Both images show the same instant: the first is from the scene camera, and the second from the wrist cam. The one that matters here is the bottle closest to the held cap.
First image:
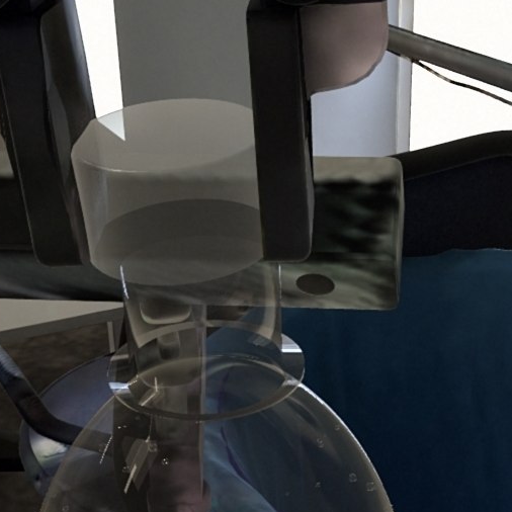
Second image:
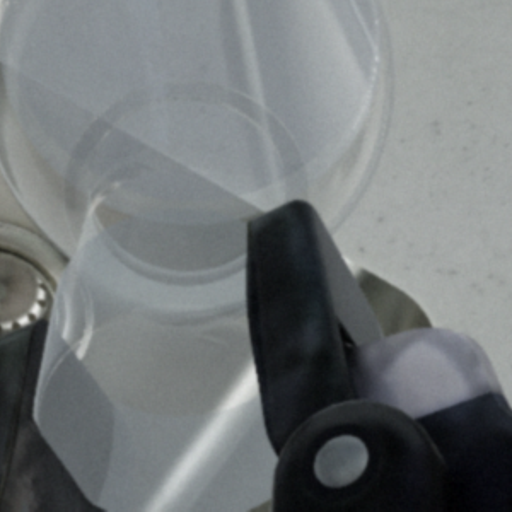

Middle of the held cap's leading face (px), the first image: (183, 238)
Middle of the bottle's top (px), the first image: (206, 360)
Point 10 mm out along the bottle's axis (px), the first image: (203, 306)
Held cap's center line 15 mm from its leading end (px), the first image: (171, 149)
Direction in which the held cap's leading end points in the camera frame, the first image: [0.04, 0.85, 0.52]
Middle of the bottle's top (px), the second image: (186, 201)
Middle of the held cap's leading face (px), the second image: (181, 317)
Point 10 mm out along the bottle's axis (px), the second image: (185, 236)
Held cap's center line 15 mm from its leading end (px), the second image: (179, 405)
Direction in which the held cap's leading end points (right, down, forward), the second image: [-0.04, -0.44, 0.90]
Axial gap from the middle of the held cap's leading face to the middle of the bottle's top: 0.023 m
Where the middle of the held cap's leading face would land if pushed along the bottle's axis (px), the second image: (185, 227)
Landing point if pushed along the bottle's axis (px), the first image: (192, 369)
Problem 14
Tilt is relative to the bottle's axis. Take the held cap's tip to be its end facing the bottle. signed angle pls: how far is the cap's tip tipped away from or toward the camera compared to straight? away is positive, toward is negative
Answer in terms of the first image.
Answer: +5°
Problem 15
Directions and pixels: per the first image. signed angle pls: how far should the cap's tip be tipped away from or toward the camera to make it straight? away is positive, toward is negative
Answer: -5°
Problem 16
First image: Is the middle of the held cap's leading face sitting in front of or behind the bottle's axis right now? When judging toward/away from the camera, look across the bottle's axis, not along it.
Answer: In front
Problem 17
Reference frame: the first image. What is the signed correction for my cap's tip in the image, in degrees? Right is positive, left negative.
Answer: -3°
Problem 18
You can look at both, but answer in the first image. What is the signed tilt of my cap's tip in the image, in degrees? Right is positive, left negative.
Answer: 3°
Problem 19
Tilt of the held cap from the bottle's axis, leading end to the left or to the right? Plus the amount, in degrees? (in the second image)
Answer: Left, 1°
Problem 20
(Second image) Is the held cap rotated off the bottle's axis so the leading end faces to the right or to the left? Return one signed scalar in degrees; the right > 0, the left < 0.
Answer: -1
